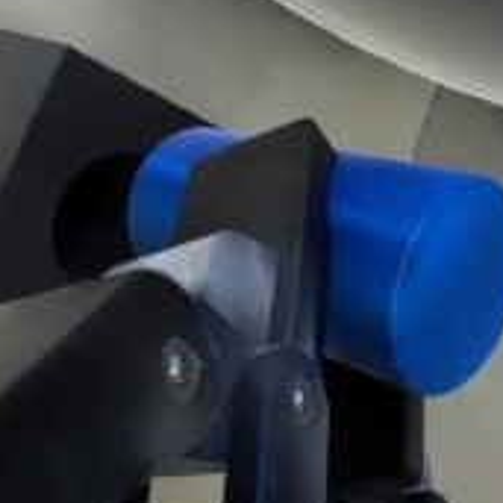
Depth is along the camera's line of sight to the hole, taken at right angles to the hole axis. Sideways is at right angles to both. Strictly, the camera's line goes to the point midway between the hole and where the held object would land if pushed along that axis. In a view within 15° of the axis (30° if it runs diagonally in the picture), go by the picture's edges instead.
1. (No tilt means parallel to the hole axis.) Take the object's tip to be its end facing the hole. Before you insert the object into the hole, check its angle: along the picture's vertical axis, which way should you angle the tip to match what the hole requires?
Up
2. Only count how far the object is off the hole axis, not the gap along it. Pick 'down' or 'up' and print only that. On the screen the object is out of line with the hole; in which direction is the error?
up
